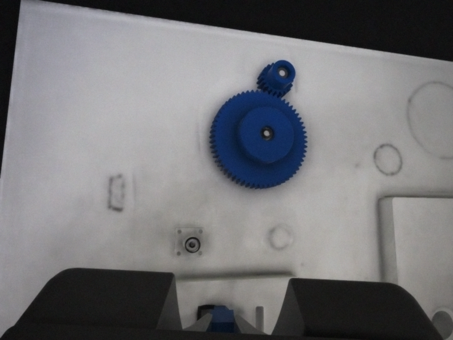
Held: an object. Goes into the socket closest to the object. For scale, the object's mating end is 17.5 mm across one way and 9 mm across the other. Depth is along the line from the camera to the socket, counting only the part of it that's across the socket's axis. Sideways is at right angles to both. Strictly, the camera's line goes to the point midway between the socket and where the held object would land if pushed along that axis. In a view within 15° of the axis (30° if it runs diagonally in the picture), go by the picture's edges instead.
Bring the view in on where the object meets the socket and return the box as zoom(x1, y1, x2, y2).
zoom(150, 240, 250, 340)
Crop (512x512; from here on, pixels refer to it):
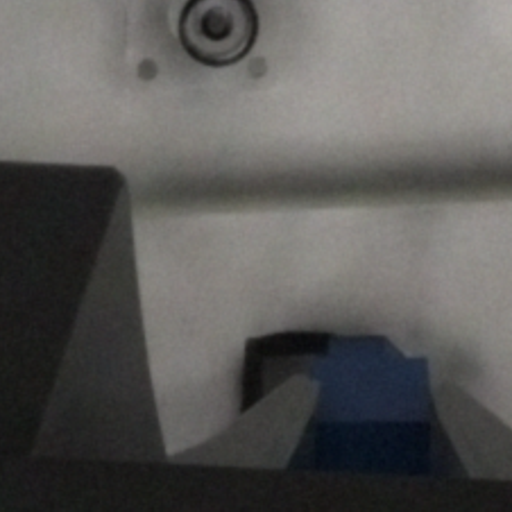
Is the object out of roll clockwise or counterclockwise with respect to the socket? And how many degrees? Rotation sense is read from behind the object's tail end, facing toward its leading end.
counterclockwise, 1°
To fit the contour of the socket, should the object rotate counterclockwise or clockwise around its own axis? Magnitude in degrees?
clockwise, 1°
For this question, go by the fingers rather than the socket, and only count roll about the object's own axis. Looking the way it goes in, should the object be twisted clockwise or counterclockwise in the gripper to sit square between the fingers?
It should be twisted clockwise in the gripper.
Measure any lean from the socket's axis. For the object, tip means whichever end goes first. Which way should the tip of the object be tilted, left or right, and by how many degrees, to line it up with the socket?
Left, 13 degrees
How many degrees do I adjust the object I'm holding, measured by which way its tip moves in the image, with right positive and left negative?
-13°
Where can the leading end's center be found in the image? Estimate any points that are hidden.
(372, 419)
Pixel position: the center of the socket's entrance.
(307, 445)
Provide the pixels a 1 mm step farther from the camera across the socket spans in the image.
9.4
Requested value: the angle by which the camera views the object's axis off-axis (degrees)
23°
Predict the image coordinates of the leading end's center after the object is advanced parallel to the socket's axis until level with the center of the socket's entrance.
(367, 411)
